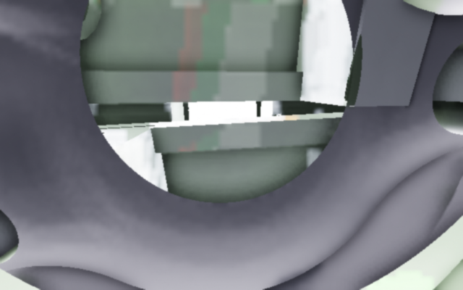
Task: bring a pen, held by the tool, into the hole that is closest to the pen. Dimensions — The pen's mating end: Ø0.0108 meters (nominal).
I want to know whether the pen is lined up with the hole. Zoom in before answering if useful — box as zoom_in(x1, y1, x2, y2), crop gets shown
zoom_in(160, 50, 260, 150)
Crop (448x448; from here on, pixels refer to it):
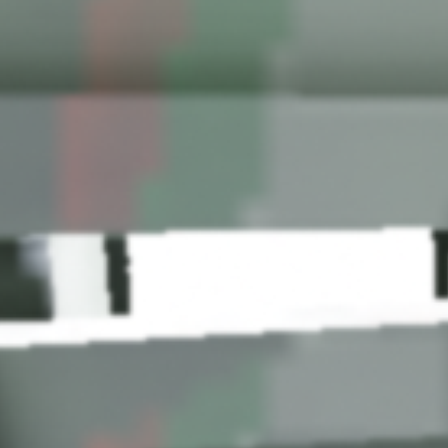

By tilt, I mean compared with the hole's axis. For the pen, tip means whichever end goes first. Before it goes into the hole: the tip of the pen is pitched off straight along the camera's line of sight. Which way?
Toward the lens

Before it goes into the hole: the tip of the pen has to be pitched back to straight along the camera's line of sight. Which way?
Away from the lens

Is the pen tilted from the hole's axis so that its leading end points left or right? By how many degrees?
0°

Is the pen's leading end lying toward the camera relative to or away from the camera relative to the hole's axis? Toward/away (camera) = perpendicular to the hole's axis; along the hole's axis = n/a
toward

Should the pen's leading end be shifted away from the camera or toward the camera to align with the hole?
away
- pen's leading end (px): (274, 233)
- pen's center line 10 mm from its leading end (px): (276, 281)
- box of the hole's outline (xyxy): [293, 207, 357, 256]
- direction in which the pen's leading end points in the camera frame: [-0.07, -0.90, 0.42]
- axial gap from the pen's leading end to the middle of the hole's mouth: 4.1 mm
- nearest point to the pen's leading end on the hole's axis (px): (327, 248)
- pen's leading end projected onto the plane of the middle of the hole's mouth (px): (273, 217)
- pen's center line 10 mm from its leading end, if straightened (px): (275, 275)
